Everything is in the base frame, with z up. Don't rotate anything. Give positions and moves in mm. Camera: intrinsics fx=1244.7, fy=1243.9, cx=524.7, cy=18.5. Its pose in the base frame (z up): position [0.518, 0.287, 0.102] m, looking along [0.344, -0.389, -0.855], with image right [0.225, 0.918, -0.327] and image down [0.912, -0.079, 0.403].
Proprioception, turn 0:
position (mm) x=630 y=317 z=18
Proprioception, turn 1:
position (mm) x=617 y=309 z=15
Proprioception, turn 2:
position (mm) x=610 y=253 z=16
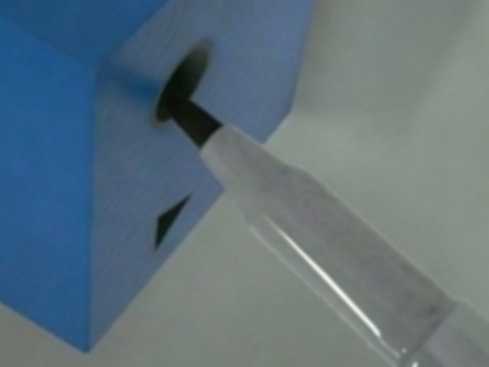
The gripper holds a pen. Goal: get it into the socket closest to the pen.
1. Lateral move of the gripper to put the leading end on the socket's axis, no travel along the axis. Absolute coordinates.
x=611 y=253 z=13
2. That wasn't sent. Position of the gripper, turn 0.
x=630 y=317 z=18
